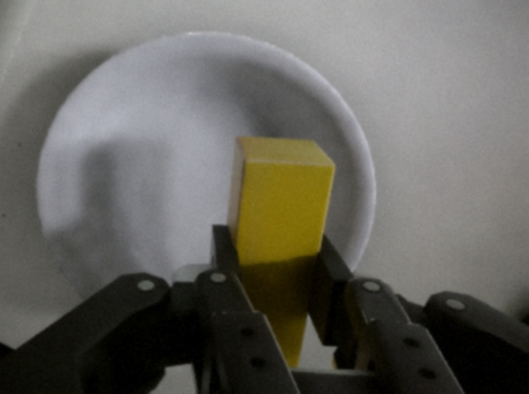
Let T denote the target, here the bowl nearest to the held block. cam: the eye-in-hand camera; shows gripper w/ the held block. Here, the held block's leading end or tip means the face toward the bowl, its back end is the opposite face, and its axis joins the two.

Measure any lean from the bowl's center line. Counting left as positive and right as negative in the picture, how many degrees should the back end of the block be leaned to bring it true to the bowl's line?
5°
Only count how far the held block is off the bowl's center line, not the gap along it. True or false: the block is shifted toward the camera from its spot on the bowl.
False
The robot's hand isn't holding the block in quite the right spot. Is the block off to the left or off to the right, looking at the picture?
It's off to the right.
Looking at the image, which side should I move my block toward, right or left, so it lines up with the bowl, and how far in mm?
Left, 22.3 mm
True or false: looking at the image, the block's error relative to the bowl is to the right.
True
